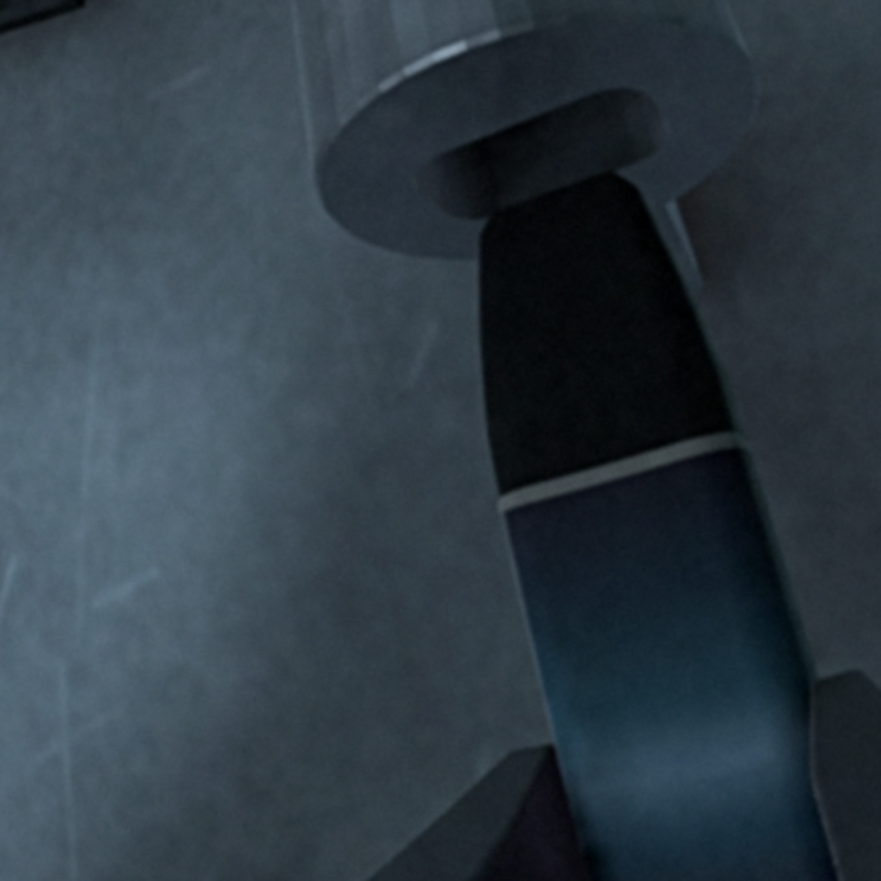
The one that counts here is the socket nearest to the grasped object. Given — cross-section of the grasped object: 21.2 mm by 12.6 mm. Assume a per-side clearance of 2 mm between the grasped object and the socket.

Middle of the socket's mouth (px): [543, 159]
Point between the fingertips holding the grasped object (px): [685, 765]
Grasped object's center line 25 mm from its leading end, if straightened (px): [626, 451]
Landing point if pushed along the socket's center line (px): [540, 141]

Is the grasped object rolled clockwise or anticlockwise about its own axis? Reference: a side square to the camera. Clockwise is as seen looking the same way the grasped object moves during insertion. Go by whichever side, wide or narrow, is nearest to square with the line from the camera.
Anticlockwise

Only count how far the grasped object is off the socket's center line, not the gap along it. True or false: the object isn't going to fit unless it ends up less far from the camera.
False

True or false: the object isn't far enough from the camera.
True

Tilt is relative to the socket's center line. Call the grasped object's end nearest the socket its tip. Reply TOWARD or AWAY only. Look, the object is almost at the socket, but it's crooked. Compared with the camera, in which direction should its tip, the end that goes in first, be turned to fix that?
AWAY

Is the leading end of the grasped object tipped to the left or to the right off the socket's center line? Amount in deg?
1° right

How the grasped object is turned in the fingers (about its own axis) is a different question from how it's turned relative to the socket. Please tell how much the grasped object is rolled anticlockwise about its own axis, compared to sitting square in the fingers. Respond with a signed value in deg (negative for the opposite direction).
1
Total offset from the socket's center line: 3.6 mm
